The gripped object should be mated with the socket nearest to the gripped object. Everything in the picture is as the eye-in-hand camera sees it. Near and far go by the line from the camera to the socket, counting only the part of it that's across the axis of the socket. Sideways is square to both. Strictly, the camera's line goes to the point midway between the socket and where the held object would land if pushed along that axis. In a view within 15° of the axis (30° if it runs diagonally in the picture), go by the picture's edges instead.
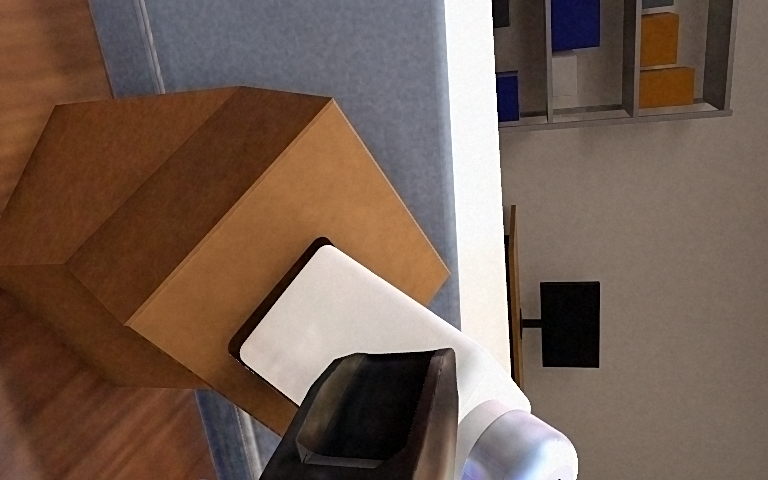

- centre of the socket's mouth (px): (314, 328)
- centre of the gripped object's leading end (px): (317, 326)
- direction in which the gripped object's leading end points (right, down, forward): [-0.63, -0.30, 0.72]
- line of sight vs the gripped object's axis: 43°
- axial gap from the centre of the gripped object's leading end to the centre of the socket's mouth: 1.0 mm
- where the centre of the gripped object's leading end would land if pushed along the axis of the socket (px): (315, 325)
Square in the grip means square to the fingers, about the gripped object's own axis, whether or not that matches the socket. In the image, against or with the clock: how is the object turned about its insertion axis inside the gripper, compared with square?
against the clock
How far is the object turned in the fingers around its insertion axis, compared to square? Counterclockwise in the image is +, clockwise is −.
6°
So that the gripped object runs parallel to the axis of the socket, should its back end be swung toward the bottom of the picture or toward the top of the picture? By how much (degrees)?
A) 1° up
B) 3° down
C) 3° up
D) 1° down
C
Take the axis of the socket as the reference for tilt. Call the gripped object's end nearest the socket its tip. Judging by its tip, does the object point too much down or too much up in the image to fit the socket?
up
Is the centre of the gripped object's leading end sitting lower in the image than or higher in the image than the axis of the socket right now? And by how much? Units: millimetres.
0.8 mm higher
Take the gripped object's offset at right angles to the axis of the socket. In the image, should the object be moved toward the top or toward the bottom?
Bottom
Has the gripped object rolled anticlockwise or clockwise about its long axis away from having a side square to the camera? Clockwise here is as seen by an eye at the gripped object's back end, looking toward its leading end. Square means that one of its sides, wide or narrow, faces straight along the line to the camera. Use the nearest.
clockwise
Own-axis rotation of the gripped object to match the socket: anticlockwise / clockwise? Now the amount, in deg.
4° clockwise
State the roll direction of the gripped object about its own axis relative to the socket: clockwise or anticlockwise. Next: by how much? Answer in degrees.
4° anticlockwise
